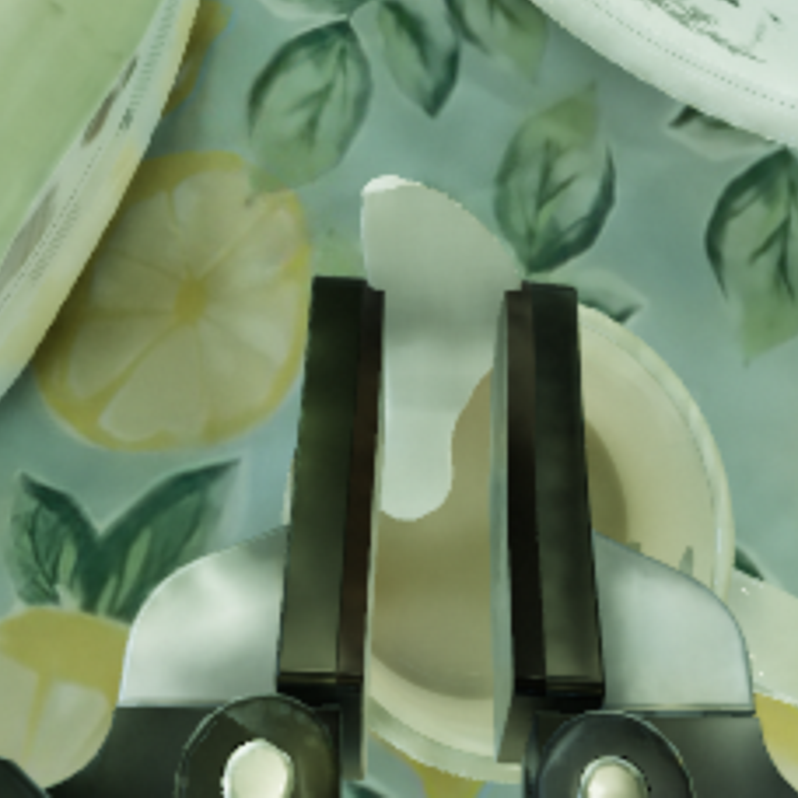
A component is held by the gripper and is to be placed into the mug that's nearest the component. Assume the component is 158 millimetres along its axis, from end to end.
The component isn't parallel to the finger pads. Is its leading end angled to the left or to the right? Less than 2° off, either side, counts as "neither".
neither
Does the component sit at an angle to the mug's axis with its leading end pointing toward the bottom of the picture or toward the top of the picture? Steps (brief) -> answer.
Leading end at (406, 513)
50 mm back along its center line: (413, 457)
If it were straight, that would be at (413, 508)
The difference has a component of 50.4 px toward the top of the picture
At about 7.45 px/mm, that's 50.4 / 7.45 = 6.8 mm
Its tail end leans asin(6.8 / 50) = 8° that way, so its leading end points toward the bottom of the picture
Final answer: down
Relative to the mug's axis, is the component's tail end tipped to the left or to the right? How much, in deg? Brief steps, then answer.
Leading end at (406, 513)
50 mm back along its center line: (413, 457)
If it were straight, that would be at (413, 508)
The difference has a component of 0.7 px to the left
At about 6.97 px/mm, that's 0.7 / 6.97 = 0.1 mm
Its tail end leans asin(0.1 / 50) = 0° that way
Final answer: 0°
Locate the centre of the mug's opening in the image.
(511, 518)
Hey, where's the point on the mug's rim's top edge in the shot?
(508, 305)
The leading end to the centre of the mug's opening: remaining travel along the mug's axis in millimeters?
Hard to tell from nearly end-on: roughly 1 to 30 mm. A look from the side would settle it.
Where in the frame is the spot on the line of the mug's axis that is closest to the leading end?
(516, 518)
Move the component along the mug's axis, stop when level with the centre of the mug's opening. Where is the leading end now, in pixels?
(405, 514)
